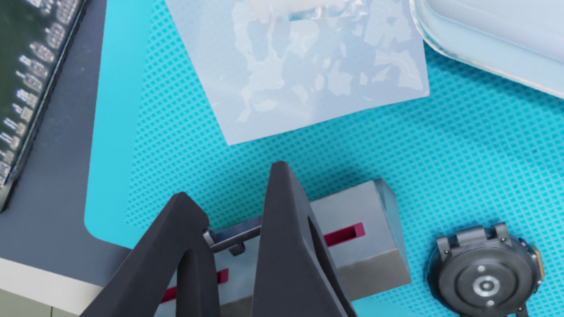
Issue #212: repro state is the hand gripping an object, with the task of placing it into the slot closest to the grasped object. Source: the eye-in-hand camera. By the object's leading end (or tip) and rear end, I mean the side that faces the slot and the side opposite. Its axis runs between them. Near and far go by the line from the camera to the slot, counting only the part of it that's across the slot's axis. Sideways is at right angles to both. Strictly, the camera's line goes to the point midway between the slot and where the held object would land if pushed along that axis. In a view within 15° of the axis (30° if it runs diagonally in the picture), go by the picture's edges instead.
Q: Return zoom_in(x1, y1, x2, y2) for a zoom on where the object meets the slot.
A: zoom_in(140, 67, 390, 317)
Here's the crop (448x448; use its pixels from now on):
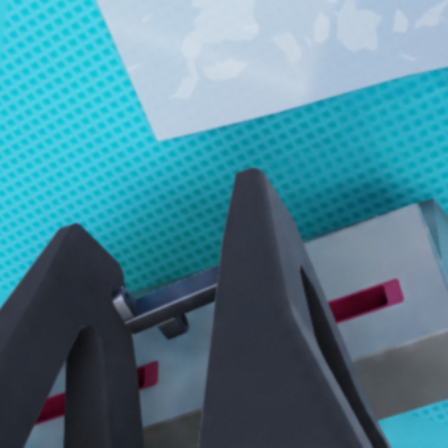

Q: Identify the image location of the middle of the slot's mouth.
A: (315,318)

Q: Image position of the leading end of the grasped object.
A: (224,313)

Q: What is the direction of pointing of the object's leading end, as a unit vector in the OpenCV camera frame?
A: [0.41, 0.71, 0.57]

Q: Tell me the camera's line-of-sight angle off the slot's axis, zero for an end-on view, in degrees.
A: 43 deg

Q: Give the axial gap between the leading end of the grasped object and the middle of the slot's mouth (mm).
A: 22 mm

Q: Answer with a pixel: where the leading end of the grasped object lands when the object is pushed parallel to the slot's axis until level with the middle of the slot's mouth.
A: (276,388)

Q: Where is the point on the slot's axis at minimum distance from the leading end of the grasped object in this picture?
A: (270,241)

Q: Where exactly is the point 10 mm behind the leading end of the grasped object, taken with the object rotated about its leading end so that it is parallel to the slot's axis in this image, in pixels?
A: (196,273)

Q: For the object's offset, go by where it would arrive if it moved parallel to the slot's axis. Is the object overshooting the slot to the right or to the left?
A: left

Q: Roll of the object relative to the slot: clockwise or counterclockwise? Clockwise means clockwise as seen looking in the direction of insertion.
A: Counterclockwise

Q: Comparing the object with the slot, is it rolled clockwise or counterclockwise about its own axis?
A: Counterclockwise

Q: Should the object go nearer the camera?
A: No

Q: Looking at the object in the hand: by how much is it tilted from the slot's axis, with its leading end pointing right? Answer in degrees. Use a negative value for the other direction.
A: 1

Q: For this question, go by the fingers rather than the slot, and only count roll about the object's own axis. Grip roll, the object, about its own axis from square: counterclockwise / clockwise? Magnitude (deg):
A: Counterclockwise, 7 deg
